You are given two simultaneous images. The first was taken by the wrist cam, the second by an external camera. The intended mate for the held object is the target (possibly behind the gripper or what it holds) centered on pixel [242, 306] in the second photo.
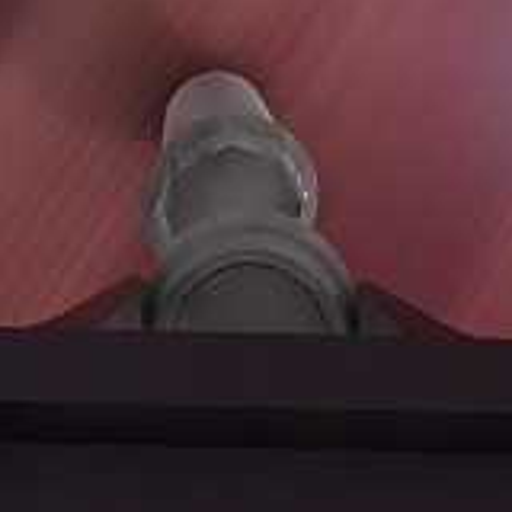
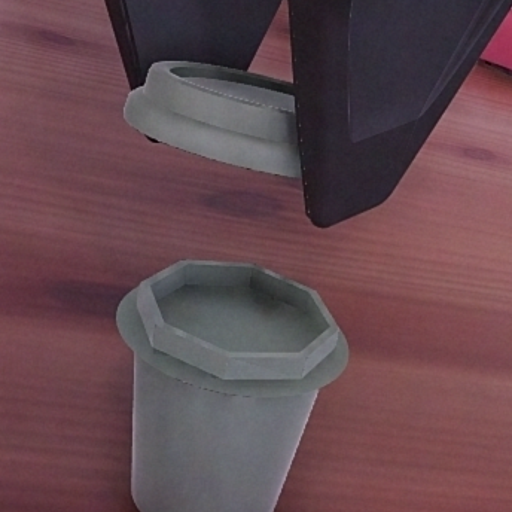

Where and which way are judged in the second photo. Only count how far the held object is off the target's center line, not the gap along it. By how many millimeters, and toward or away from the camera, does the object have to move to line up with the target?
1 mm away from the camera.
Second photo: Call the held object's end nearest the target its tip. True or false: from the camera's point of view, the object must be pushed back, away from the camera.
True
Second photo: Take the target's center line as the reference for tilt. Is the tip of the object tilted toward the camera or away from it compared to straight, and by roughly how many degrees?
Toward the camera, 9°
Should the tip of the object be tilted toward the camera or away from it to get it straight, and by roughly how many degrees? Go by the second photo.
Away from the camera, 9°
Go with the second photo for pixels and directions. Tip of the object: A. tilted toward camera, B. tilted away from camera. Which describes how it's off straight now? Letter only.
A
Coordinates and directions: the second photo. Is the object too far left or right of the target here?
left
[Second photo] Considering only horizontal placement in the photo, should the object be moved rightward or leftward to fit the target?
It should be moved rightward.
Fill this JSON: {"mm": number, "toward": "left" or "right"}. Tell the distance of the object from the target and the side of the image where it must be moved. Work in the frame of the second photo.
{"mm": 2, "toward": "right"}
